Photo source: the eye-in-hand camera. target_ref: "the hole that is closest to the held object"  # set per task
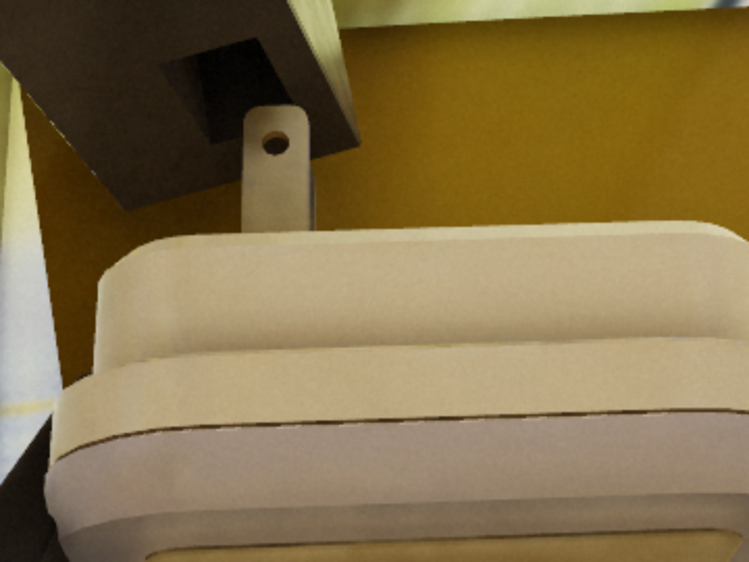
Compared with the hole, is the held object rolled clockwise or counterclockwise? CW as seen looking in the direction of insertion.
clockwise

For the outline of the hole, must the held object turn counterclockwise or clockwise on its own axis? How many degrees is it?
11° counterclockwise

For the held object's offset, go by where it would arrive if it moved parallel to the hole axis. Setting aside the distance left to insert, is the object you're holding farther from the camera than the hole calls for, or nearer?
Farther

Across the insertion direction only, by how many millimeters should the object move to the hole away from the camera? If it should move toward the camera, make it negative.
-3 mm

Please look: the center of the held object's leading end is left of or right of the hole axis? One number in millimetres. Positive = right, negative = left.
+4

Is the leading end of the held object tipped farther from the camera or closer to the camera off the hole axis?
closer

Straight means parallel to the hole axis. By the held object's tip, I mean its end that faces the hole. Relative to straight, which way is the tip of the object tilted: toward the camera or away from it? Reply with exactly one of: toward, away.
toward

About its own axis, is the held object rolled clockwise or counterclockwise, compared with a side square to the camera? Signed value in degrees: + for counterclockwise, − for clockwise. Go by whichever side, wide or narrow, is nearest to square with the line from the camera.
+4

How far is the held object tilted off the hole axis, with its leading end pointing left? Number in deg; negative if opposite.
-10

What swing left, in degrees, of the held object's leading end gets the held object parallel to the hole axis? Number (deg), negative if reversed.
+10
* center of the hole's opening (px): (232, 93)
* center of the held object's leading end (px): (280, 137)
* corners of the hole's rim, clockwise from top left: (157, 64), (256, 36), (302, 119), (211, 145)
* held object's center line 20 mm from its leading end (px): (279, 318)
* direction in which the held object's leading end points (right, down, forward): [-0.04, -0.88, 0.48]
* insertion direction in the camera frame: [-0.21, -0.84, 0.50]
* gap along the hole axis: 4 mm
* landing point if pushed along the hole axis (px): (274, 103)
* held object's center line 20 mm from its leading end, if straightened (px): (313, 311)
